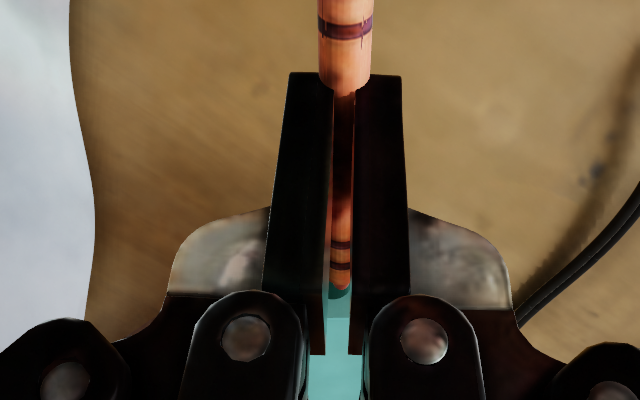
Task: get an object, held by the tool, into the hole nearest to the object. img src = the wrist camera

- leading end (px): (341, 284)
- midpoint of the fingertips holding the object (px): (344, 116)
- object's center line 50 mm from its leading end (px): (343, 94)
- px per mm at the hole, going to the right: 4.5
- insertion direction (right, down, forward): [-0.04, 0.70, 0.72]
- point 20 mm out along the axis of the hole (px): (337, 221)
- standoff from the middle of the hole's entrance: 2.0 mm
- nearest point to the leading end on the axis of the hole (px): (331, 276)
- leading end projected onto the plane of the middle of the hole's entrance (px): (340, 289)

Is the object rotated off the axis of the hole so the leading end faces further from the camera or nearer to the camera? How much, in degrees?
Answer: further, 1°

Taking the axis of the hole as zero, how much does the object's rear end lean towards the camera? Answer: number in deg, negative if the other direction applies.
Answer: 1

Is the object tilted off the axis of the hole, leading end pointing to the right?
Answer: yes

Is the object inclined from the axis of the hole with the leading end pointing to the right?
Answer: yes

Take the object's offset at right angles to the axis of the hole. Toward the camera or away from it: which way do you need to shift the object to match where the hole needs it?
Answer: Away
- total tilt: 4°
